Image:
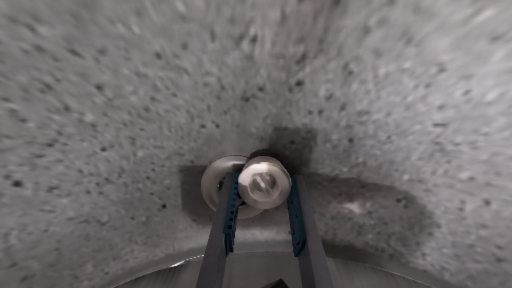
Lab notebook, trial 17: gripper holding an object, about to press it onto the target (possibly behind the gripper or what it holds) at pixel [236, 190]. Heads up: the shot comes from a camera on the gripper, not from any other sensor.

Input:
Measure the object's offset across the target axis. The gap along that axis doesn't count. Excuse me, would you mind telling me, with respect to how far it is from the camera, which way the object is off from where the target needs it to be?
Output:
Too near the camera
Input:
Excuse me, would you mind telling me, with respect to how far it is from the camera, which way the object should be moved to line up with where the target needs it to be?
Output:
Farther from the camera
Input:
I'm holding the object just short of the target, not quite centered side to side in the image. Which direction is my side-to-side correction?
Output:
Leftward.
